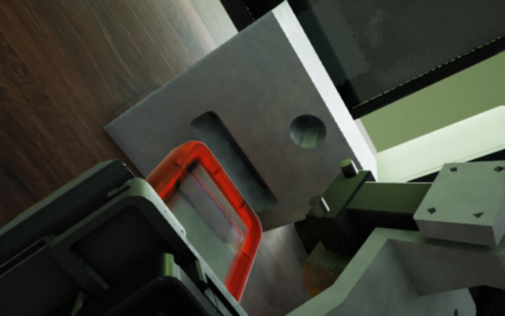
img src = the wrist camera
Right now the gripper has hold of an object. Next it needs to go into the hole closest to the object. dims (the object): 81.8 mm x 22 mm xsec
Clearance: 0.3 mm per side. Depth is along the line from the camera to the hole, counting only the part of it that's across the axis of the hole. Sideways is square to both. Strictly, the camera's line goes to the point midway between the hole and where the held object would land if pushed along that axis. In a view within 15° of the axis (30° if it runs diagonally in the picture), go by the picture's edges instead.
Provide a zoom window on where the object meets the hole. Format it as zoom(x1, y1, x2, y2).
zoom(130, 70, 370, 310)
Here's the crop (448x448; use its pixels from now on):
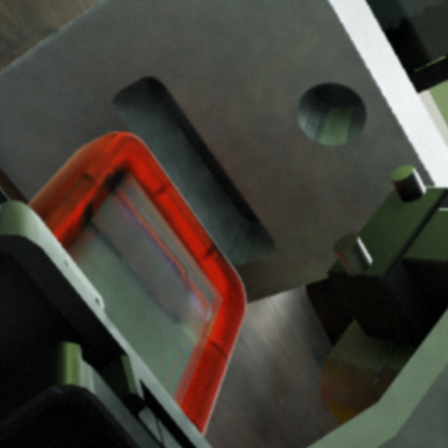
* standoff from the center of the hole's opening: 14.2 mm
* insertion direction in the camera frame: [0.26, -0.51, 0.82]
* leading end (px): (174, 217)
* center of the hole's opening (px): (196, 177)
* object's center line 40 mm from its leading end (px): (131, 293)

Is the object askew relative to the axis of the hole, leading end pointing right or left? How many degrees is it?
0 deg
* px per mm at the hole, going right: 2.7

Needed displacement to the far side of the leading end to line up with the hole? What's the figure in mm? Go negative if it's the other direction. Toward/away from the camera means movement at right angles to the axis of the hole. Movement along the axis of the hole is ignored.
-9.8
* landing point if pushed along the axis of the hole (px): (186, 195)

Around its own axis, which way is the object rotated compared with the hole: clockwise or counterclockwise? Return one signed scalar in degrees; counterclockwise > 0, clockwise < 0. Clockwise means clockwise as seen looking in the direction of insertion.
-1
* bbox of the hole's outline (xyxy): [106, 70, 280, 268]
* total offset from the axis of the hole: 9.9 mm
